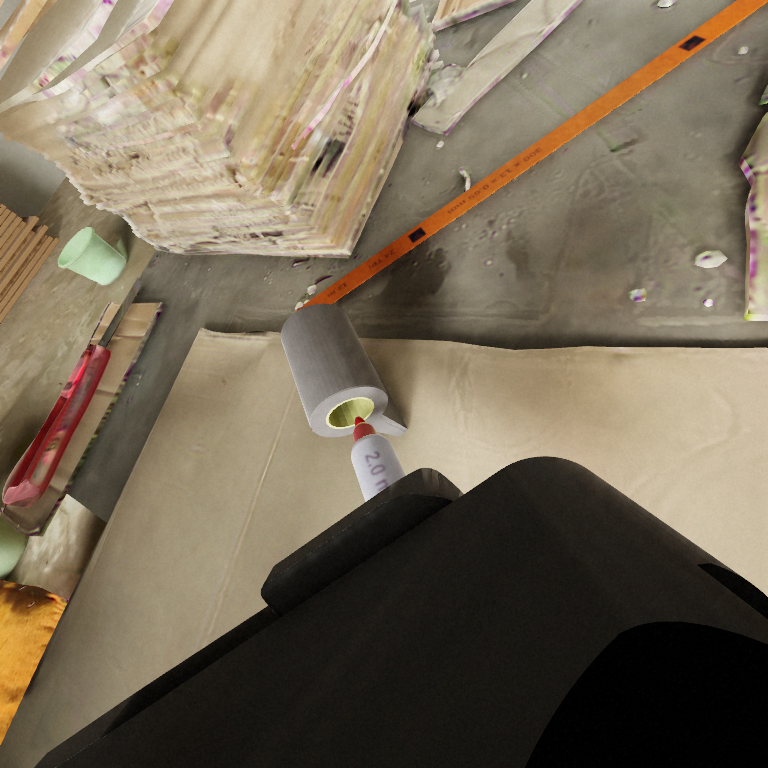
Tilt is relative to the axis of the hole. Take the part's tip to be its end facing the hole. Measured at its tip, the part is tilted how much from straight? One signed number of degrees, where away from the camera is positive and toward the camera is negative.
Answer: +15°
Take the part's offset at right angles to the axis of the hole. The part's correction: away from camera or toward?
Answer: Toward the camera.
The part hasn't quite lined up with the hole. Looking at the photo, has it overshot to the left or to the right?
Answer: It has overshot to the right.
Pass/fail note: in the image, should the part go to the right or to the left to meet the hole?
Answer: To the left
